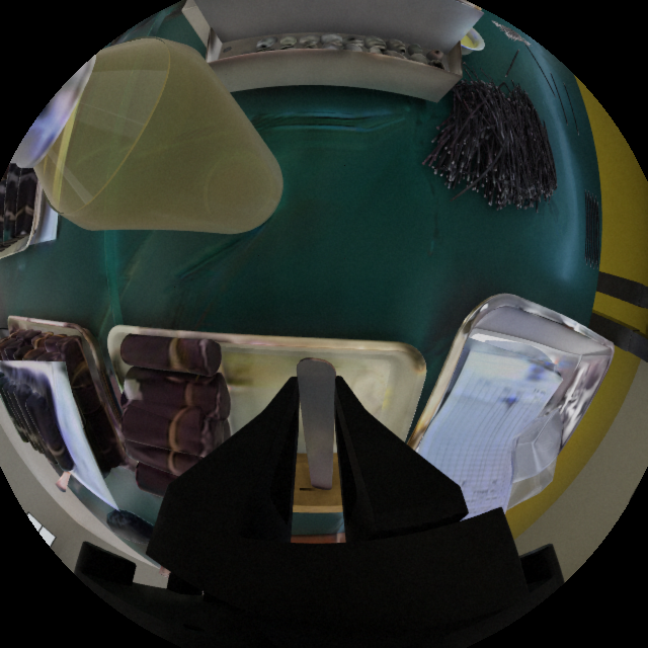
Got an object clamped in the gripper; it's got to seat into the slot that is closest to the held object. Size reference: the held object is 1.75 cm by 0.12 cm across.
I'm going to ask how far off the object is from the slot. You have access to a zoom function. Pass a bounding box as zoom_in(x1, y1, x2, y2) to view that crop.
zoom_in(260, 430, 370, 540)
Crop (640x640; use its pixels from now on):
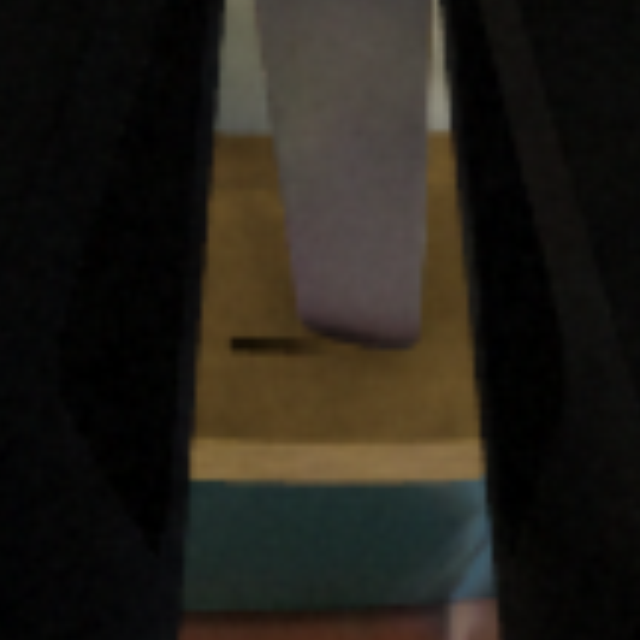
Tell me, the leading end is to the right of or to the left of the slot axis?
Right
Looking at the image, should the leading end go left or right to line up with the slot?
Left
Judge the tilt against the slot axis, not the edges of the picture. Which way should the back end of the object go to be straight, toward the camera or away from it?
Toward the camera, by 3.6°.
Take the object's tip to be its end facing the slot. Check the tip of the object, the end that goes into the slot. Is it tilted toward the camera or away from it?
Toward the camera
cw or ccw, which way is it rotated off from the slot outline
cw
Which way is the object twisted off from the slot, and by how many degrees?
Clockwise, 12.3°
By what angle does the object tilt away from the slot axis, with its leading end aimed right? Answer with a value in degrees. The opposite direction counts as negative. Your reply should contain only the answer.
0.1
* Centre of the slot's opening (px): (293, 345)
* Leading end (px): (360, 343)
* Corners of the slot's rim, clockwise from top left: (230, 337), (357, 338), (357, 353), (229, 352)
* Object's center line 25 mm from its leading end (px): (356, 282)
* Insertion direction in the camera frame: [0.00, 0.82, 0.57]
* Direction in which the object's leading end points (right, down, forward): [0.01, 0.86, 0.52]
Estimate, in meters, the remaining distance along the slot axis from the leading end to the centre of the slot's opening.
Hard to tell from this far: roughly 0.0000 to 0.0210 m. A closer look would settle it.
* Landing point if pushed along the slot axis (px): (360, 345)
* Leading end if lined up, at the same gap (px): (293, 343)
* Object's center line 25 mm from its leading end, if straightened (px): (358, 292)
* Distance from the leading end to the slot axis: 0.0098 m
